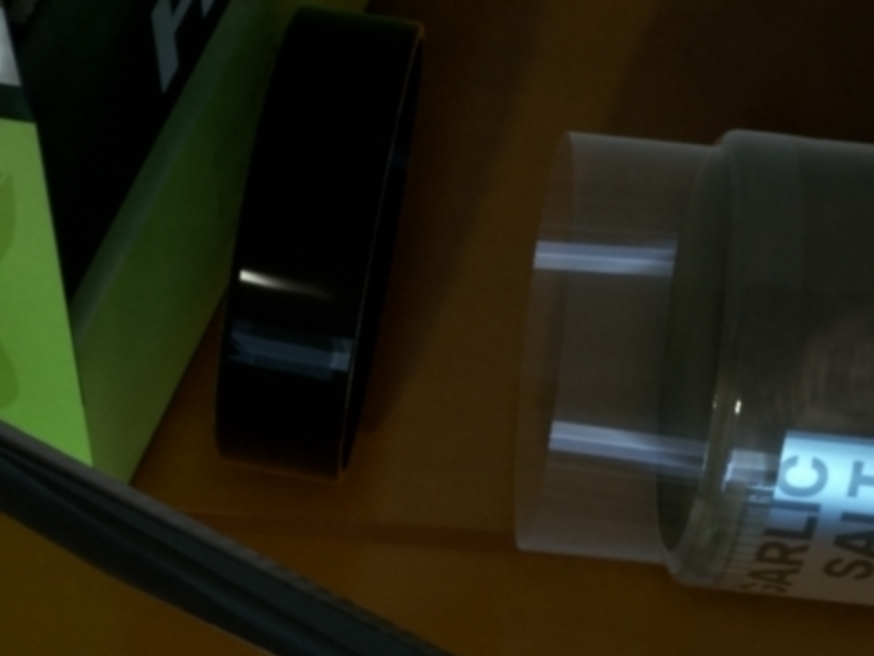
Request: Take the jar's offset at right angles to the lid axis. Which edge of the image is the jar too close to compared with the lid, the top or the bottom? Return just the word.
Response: bottom

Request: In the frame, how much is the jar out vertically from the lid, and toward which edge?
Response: 5.3 mm, toward the bottom edge

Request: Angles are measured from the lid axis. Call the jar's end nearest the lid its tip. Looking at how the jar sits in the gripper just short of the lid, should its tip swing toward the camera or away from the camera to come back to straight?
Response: Its tip should swing 4.6° away from the camera.

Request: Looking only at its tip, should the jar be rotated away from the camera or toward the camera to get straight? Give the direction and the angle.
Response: Away from the camera, 4.6°

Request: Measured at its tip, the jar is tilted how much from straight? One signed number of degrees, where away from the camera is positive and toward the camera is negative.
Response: -4.6°

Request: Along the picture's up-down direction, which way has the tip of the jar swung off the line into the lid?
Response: Downward
